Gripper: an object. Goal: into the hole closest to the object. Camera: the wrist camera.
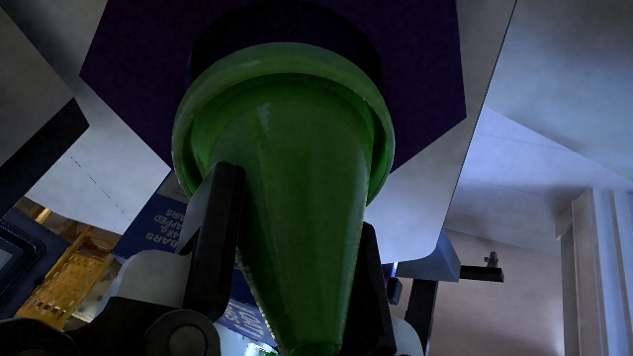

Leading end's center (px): (285, 144)
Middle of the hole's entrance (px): (287, 99)
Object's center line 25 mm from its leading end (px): (292, 194)
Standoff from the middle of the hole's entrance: 27.3 mm
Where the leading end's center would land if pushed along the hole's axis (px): (286, 96)
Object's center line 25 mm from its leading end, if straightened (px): (284, 202)
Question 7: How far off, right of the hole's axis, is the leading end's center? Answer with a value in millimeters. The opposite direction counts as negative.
-0.3
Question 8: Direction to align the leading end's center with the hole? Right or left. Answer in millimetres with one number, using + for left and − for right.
-0.3
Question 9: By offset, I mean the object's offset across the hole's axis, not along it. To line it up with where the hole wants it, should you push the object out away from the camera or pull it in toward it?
Push out
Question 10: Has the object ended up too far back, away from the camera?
No
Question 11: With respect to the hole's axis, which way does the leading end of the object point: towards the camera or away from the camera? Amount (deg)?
8° away
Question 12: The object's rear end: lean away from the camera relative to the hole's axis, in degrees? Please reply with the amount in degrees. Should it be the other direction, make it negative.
-8
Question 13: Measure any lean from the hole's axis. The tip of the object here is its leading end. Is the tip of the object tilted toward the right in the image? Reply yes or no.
no
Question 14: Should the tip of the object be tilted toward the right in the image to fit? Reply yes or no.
yes
